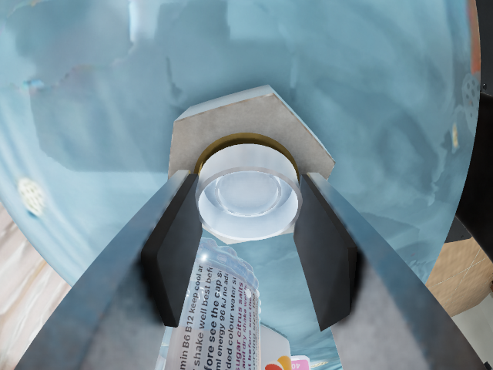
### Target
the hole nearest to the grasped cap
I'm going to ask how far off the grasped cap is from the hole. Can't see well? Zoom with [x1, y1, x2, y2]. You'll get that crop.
[140, 60, 320, 240]
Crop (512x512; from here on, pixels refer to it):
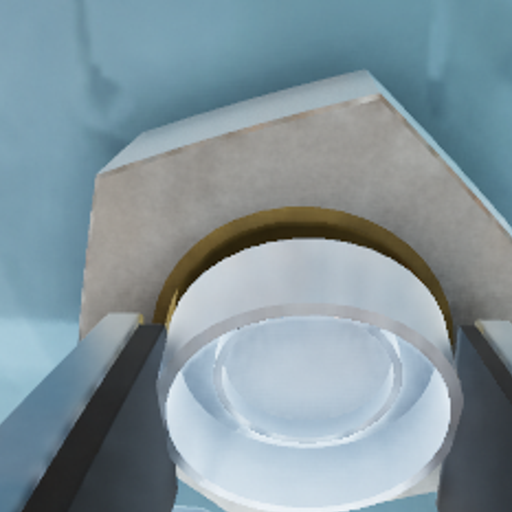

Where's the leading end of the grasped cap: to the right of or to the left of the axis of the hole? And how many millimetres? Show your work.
Leading end at (307, 353), hole at (302, 352)
Gap along the axis ≈ 5.2 mm
Pushed straight in, it lands at (308, 332)
Its miss has a component of 5.4 px to the right
Scale that way ≈ 7.67 px/mm
Offset = 5.4 / 7.67 = 0.7 mm
So: 0.7 mm right

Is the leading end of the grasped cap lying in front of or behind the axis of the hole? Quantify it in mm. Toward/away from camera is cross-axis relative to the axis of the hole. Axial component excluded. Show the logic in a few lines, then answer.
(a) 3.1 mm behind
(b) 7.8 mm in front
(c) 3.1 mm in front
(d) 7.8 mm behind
Leading end at (307, 353), hole at (302, 352)
Gap along the axis ≈ 5.2 mm
Pushed straight in, it lands at (308, 332)
Its miss has a component of 20.4 px toward the viewer
Scale that way ≈ 6.61 px/mm
Offset = 20.4 / 6.61 = 3.1 mm
So: c

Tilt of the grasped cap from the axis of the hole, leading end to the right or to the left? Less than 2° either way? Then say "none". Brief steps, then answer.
Leading end at (307, 353)
10 mm back along its center line: (308, 413)
If it were straight, that would be at (306, 400)
The difference has a component of 2.2 px to the right
At about 9.05 px/mm, that's 2.2 / 9.05 = 0.2 mm
Its rear end leans asin(0.2 / 10) = 1° that way, so its leading end points to the left
So: none

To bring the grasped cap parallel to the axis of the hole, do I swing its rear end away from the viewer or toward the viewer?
toward

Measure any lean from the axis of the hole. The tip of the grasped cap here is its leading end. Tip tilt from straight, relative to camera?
10° toward the camera.
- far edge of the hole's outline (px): (299, 458)
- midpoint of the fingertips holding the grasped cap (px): (307, 414)
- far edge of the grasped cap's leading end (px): (303, 443)
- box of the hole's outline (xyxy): [164, 220, 439, 458]
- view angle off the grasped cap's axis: 42°
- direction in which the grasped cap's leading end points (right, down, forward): [0.00, -0.67, 0.74]
